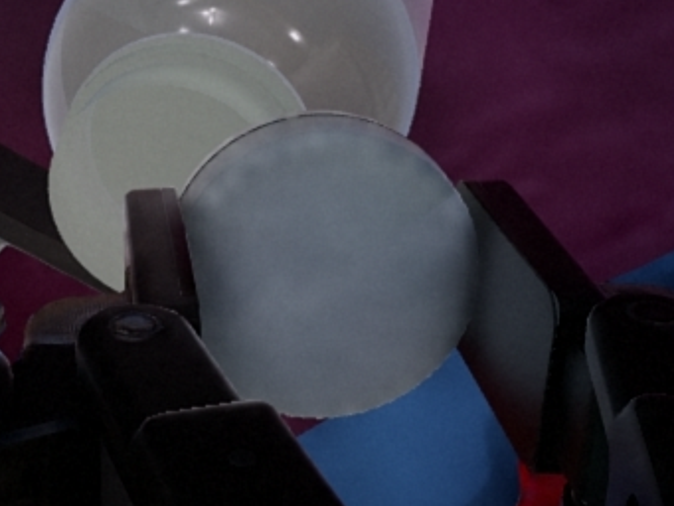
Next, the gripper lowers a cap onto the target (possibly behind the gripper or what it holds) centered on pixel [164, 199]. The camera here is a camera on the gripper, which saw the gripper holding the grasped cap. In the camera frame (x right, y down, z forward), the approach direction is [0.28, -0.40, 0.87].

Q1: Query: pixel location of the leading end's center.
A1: (311, 251)

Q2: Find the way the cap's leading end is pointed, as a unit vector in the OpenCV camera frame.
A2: [0.04, -0.30, 0.95]

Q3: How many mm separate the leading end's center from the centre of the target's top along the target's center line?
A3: 9.2 mm

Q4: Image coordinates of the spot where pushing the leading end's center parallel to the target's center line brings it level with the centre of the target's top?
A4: (318, 222)

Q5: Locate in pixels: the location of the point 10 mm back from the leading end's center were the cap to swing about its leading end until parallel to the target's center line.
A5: (303, 286)

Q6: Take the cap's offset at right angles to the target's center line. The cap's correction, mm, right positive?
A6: -21.5 mm

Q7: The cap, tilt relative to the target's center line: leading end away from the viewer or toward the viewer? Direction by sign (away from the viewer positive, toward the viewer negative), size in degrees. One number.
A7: 11

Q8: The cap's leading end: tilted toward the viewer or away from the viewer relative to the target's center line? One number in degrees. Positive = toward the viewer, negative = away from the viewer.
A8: -11

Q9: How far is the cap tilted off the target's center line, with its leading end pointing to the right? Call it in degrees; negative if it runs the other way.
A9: -11
